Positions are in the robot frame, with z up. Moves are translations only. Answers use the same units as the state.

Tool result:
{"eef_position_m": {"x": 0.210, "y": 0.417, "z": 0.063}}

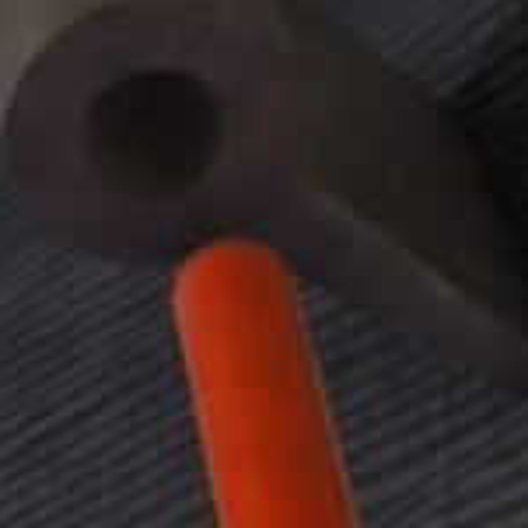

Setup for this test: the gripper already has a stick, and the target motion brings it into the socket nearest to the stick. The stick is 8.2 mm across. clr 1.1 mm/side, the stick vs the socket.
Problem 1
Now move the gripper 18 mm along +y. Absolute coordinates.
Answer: {"x": 0.210, "y": 0.435, "z": 0.063}
